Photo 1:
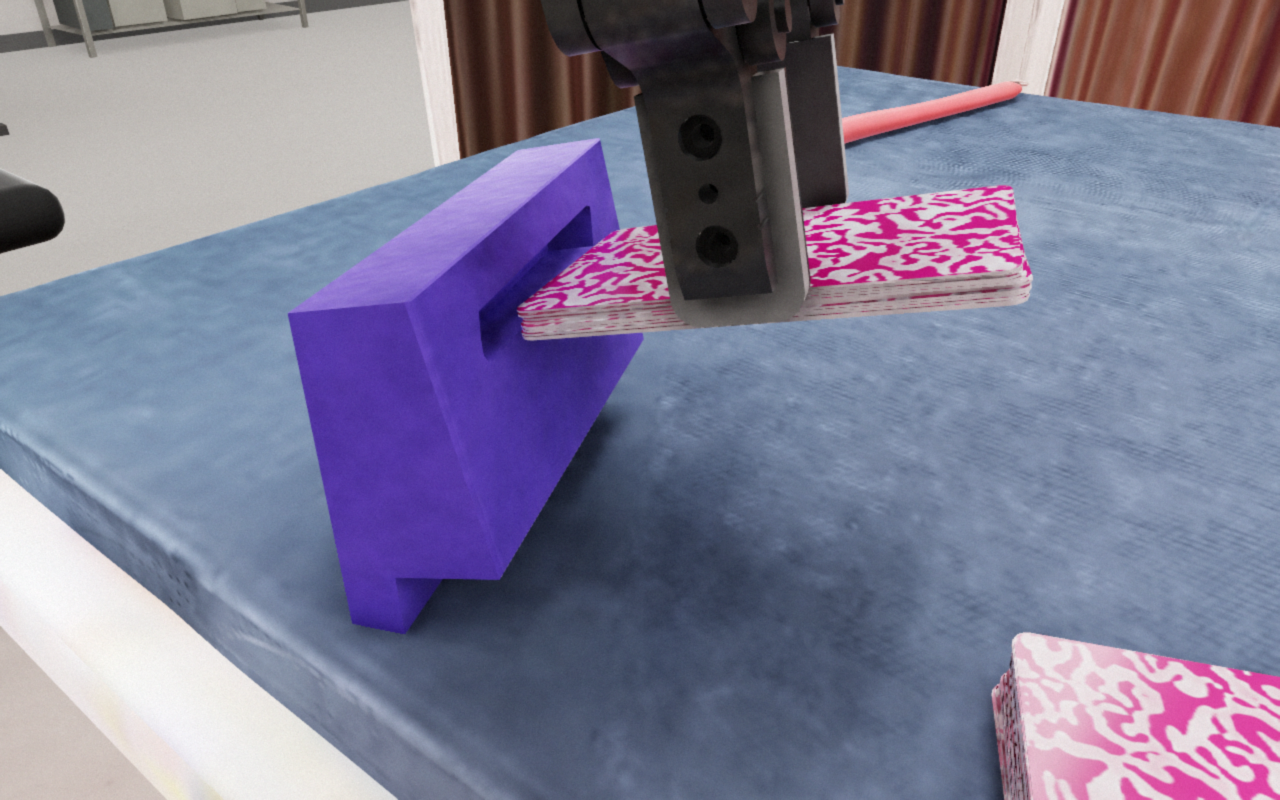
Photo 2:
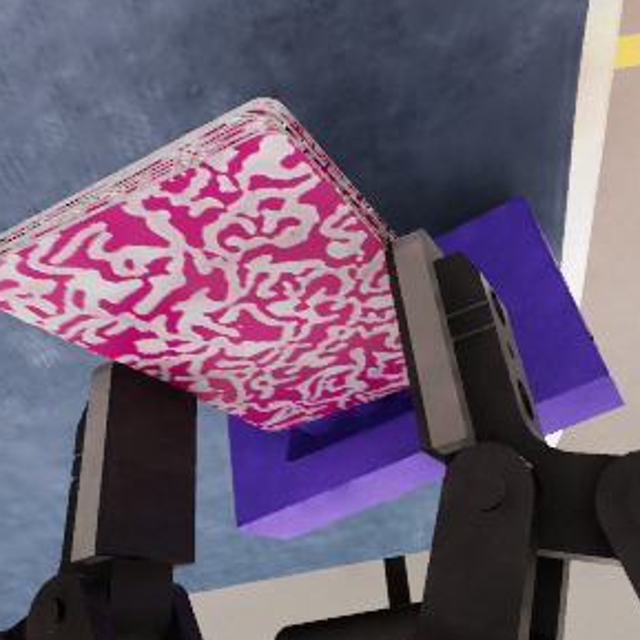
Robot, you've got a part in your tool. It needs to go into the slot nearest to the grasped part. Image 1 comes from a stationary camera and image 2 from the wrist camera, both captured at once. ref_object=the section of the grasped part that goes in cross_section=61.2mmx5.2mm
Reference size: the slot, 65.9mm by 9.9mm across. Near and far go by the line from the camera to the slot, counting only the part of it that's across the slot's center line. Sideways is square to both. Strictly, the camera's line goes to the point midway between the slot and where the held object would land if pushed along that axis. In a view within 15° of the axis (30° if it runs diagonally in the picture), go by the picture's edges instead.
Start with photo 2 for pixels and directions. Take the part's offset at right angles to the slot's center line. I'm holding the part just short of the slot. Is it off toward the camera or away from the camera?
It's off away from the camera.

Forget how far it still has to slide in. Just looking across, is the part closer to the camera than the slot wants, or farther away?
farther away

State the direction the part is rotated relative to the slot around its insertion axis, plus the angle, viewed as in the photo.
clockwise, 4.3°

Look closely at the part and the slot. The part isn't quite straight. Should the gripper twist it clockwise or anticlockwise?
anticlockwise
